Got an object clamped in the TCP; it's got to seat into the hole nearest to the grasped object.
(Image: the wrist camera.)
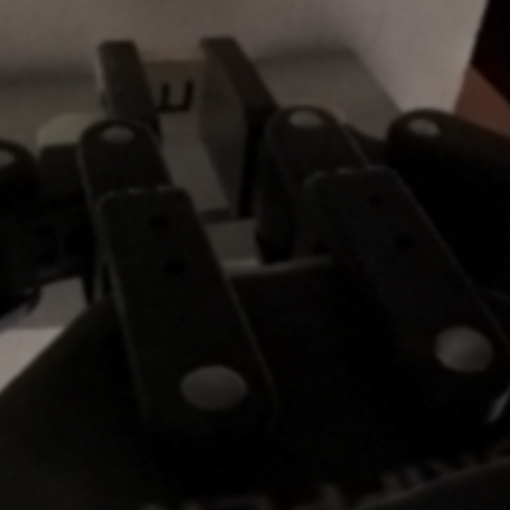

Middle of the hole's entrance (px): (208, 217)
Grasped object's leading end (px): (159, 127)
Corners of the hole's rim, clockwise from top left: (163, 214), (247, 205), (253, 218), (167, 229)
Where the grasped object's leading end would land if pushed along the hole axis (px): (158, 216)
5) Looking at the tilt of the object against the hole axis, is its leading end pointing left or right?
Left
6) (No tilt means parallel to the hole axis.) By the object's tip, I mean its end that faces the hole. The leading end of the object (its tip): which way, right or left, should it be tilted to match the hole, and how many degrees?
Right, 4°
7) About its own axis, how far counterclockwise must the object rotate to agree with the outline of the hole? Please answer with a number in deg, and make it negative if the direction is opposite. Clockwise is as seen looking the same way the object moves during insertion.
0
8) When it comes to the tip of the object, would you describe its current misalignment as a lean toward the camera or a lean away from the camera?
Away
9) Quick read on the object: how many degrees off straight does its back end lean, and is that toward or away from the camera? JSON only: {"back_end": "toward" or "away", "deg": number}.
{"back_end": "toward", "deg": 8}
